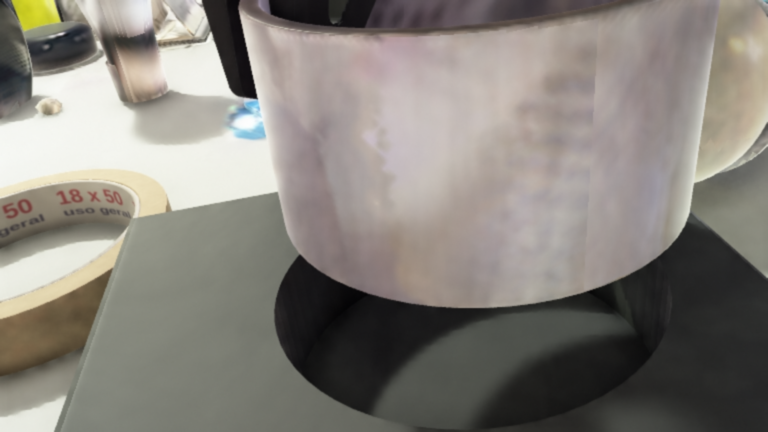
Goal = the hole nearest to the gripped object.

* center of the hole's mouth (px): (464, 278)
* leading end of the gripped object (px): (477, 187)
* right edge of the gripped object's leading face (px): (680, 174)
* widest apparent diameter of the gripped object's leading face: 403 px
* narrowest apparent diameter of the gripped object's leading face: 195 px
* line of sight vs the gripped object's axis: 62 degrees
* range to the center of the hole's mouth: 14.3 cm
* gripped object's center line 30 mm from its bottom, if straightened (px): (468, 43)
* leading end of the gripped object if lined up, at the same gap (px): (457, 204)
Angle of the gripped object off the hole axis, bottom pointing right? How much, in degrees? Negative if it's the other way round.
-1
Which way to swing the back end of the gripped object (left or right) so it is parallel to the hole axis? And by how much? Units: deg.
left, 1 degree
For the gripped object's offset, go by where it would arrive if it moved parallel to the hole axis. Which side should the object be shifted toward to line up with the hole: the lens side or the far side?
the lens side
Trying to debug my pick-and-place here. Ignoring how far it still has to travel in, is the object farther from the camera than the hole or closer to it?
Farther
